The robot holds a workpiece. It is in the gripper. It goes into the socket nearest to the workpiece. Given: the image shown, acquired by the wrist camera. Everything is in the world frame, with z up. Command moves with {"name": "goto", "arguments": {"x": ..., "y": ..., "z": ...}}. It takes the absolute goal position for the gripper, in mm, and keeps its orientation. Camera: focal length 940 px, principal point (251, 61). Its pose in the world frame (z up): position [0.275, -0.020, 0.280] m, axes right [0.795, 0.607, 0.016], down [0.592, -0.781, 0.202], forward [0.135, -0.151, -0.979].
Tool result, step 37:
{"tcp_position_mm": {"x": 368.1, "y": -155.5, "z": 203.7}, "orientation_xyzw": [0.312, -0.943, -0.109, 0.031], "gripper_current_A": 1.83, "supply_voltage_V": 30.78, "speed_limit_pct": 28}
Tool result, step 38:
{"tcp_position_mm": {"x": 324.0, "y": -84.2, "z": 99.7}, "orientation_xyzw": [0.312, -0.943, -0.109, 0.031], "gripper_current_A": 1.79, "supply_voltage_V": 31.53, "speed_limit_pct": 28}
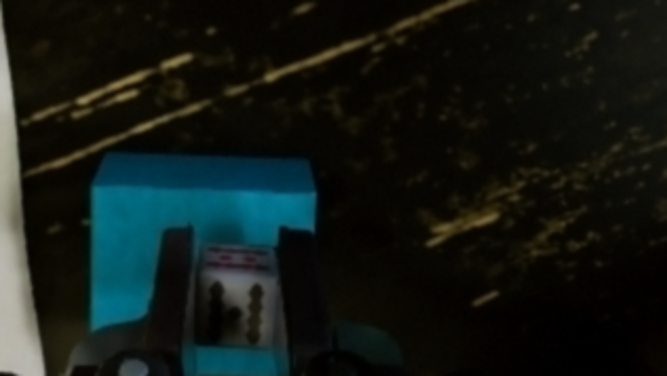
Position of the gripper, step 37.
{"x": 368.1, "y": -155.5, "z": 203.7}
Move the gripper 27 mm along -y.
{"name": "goto", "arguments": {"x": 324.0, "y": -111.2, "z": 99.7}}
